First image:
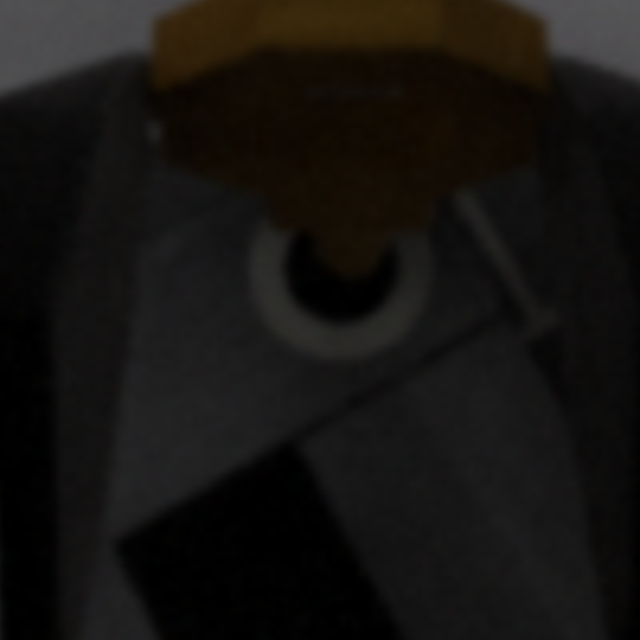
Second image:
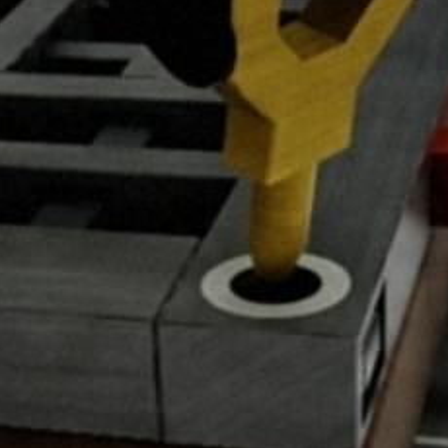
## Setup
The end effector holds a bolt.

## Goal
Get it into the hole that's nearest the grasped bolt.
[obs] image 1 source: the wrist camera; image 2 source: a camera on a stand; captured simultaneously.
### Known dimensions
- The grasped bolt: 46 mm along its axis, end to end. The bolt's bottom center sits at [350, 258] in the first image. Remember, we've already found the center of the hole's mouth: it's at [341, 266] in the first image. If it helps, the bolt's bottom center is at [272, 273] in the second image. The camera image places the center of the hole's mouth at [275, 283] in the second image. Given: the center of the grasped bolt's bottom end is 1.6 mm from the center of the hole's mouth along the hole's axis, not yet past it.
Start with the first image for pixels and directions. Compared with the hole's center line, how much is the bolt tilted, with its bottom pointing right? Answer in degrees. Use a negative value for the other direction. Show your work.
Bottom at [350, 258]
30 mm back along its center line: [350, 107]
If it were straight, that would be at [342, 178]
The difference has a component of 7.5 px right
At about 14.64 px/mm, that's 7.5 / 14.64 = 0.5 mm
Its rear end leans asin(0.5 / 30) = 1° that way, so its bottom points left
Answer: -1
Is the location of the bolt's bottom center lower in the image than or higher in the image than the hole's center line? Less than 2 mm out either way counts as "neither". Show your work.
Bottom at [350, 258], hole at [341, 266]
Gap along the axis ≈ 1.6 mm
Pushed straight in, it lands at [351, 261]
Its miss has a component of 5.0 px up in the image
Scale that way ≈ 12.24 px/mm
Offset = 5.0 / 12.24 = 0.4 mm
Answer: neither
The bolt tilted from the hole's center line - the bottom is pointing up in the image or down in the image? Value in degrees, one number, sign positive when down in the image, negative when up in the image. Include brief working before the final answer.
Bottom at [350, 258]
30 mm back along its center line: [350, 107]
If it were straight, that would be at [342, 178]
The difference has a component of 72.0 px up in the image
At about 14.37 px/mm, that's 72.0 / 14.37 = 5.0 mm
Its rear end leans asin(5.0 / 30) = 10° that way, so its bottom points down in the image
Answer: 10
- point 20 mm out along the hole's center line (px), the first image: [334, 218]
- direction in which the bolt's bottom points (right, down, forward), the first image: [-0.01, 0.50, 0.86]
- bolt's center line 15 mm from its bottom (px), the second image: [287, 141]
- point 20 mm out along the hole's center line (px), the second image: [271, 96]
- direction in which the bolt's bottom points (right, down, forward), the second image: [-0.05, 0.81, 0.59]
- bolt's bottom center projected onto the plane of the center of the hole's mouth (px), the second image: [273, 287]
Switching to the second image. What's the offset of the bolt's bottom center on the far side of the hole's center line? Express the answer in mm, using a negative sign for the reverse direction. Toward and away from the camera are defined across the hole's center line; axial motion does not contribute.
-0.9
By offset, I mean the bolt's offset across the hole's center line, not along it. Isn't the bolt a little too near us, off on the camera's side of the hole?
Yes
